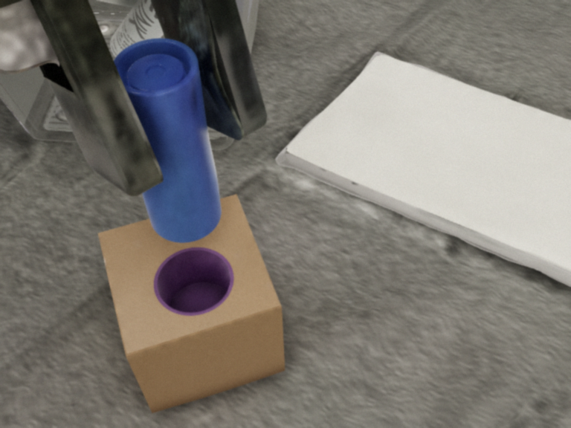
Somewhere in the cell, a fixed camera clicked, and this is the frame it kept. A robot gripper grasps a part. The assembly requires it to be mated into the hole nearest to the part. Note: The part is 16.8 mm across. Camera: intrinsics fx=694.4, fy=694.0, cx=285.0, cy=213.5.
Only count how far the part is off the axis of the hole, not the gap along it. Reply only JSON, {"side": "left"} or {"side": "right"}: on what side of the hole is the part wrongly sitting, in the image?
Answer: {"side": "right"}
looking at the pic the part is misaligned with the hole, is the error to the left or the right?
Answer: to the right
